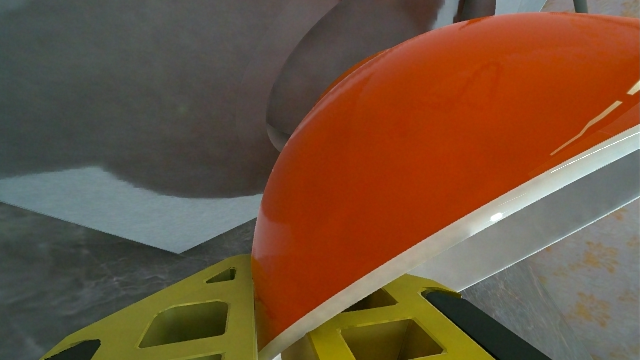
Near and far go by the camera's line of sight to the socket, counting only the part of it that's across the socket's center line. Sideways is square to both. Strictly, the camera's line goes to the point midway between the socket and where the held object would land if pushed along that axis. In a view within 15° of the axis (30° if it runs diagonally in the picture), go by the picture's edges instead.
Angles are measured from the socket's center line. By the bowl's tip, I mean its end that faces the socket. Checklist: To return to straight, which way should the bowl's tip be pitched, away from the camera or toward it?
The tip should be pitched 6° toward the camera.
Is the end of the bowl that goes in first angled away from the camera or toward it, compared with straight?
away
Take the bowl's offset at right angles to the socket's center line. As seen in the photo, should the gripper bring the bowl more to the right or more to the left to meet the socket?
It should bring it more to the right.
